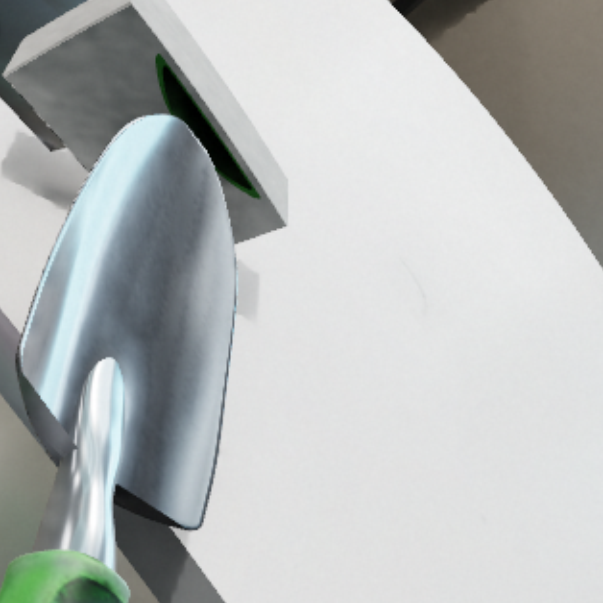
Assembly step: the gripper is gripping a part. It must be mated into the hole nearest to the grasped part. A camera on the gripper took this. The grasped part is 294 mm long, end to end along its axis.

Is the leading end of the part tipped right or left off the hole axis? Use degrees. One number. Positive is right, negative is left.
5
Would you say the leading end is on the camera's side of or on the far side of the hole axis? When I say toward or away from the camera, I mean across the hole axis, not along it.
camera's side
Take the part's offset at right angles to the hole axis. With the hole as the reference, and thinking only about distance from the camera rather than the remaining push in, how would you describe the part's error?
Closer to the camera than the target
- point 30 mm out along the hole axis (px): (193, 178)
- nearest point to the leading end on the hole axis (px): (197, 150)
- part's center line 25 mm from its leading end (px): (180, 181)
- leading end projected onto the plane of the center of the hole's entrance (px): (197, 119)
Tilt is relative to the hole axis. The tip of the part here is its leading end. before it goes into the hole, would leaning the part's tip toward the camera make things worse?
yes
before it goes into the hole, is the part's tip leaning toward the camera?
yes
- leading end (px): (194, 135)
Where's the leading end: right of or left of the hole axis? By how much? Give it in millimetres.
left, 1.7 mm
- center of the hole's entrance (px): (200, 133)
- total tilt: 9°
